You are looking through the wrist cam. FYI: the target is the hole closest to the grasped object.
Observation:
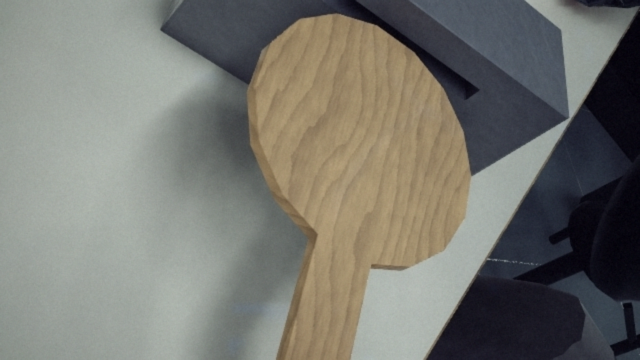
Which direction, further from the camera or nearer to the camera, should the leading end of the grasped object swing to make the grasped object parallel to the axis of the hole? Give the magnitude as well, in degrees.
Further, 6°

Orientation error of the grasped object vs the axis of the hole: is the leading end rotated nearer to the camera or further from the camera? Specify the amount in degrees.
Nearer, 6°

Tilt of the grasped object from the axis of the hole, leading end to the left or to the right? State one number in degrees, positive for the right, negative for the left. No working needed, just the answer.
+5

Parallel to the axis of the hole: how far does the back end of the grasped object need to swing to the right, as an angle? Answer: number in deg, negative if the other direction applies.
+5

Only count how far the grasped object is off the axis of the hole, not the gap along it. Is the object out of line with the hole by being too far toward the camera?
Yes

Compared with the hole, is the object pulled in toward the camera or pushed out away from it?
Pulled in

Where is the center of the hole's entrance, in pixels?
[384, 32]

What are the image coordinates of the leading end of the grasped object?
[391, 41]

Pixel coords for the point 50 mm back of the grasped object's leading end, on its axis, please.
[355, 189]

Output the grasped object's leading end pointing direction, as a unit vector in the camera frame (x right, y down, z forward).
[0.22, -0.82, 0.53]

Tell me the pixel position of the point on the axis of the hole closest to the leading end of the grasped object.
[383, 43]

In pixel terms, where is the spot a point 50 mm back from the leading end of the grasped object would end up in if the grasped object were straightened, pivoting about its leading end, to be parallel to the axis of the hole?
[375, 180]

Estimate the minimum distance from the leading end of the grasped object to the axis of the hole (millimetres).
2.5 mm
